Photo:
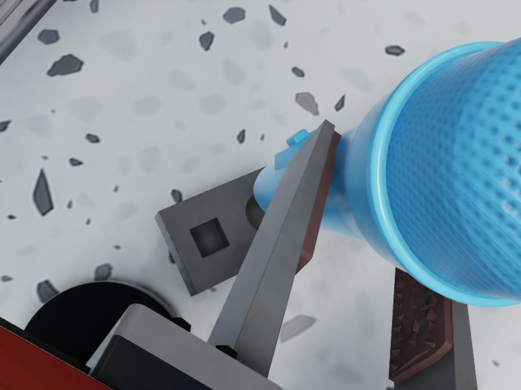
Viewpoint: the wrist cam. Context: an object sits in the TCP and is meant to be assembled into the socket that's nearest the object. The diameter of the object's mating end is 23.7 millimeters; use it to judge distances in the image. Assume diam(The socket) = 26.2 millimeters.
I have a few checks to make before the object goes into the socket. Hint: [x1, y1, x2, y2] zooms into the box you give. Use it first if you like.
[190, 120, 330, 260]
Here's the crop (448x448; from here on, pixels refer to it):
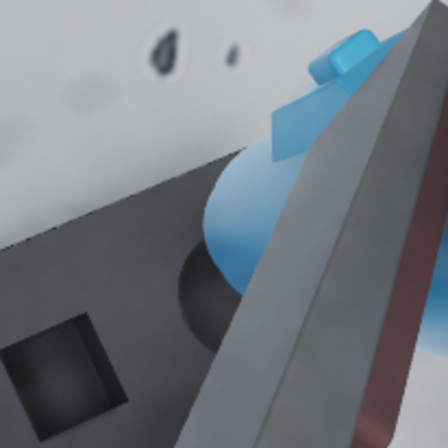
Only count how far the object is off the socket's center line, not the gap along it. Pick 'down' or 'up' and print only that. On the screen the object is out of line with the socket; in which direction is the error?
up
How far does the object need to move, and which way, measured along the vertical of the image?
3.1 mm toward the bottom
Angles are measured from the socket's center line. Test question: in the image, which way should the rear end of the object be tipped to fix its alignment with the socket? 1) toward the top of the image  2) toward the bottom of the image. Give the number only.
1
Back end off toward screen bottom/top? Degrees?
Toward screen bottom, 13°
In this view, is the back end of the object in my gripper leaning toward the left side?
Yes
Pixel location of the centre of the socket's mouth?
(243, 294)
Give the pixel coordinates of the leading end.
(267, 225)
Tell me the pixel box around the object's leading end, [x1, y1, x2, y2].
[201, 159, 332, 292]
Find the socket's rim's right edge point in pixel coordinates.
(308, 298)
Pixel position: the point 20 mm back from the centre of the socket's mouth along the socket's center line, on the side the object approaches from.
(278, 271)
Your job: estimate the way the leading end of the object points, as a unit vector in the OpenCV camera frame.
[-0.19, 0.01, 0.98]
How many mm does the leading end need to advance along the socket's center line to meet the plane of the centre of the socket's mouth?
39.3 mm
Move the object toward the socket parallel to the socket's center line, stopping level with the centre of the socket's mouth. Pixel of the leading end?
(200, 275)
